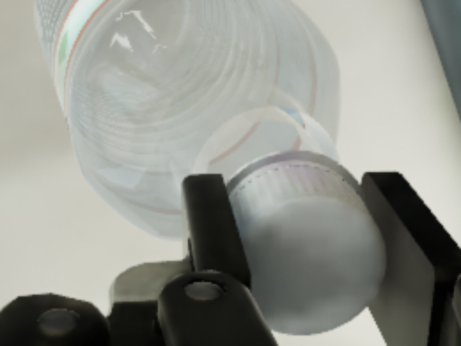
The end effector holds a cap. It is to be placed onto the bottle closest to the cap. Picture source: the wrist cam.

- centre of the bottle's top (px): (266, 181)
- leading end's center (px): (288, 222)
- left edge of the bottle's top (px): (203, 184)
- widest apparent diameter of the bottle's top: 128 px
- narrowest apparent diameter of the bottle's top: 116 px
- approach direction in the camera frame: [-0.14, -0.26, 0.96]
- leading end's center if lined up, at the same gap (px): (272, 188)
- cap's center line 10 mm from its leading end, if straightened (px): (307, 245)
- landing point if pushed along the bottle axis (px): (282, 214)
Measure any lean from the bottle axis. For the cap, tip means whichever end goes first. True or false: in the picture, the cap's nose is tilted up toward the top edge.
True
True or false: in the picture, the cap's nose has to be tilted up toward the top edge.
False
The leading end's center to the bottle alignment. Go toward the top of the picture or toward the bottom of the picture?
up
